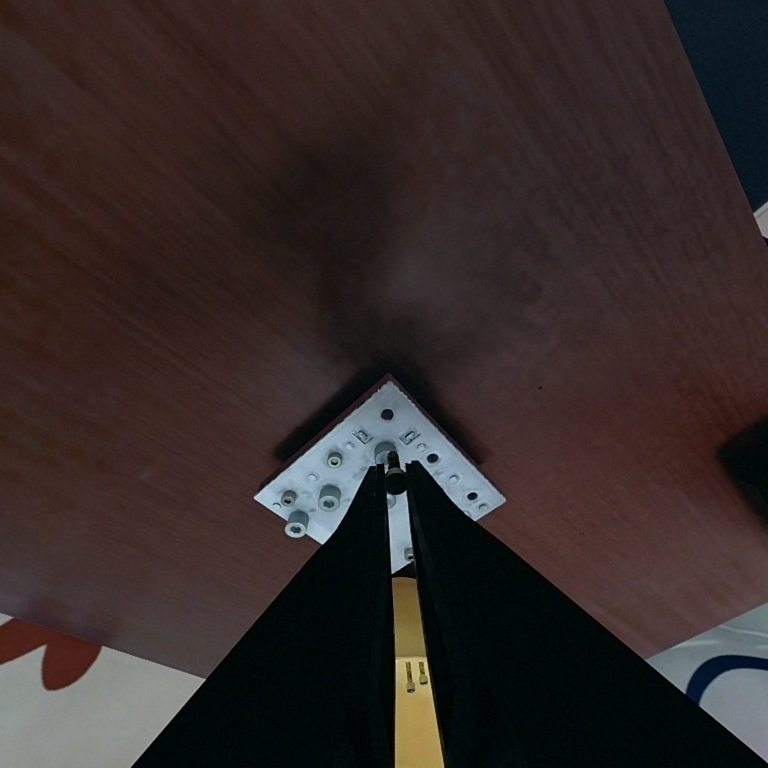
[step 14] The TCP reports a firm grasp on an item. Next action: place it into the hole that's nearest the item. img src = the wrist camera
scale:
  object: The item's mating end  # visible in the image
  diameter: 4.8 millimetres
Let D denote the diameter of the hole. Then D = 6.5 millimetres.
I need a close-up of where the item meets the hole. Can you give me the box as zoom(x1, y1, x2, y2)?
zoom(330, 400, 480, 550)
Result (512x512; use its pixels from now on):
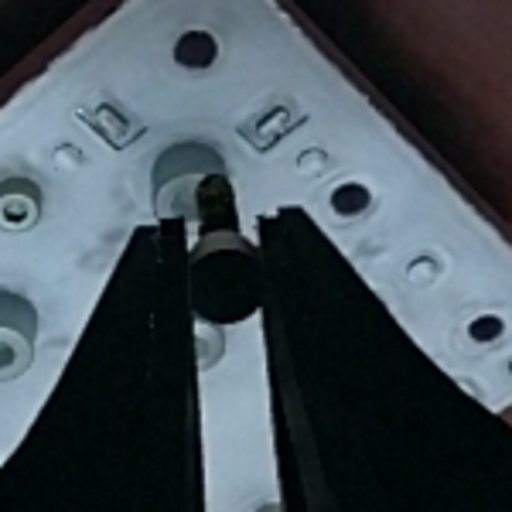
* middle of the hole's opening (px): [195, 50]
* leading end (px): [214, 187]
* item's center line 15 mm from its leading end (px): [220, 243]
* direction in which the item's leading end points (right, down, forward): [-0.02, -0.15, 0.99]
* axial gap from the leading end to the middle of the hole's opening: 29.9 mm
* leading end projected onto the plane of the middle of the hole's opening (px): [199, 68]
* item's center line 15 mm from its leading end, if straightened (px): [224, 271]
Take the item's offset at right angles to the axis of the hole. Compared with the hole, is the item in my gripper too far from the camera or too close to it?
It's too far from the camera.
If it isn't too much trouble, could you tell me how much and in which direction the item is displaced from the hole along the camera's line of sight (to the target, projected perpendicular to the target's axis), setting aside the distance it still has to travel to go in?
3.3 mm away from the camera
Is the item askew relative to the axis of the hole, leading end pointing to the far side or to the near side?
far side
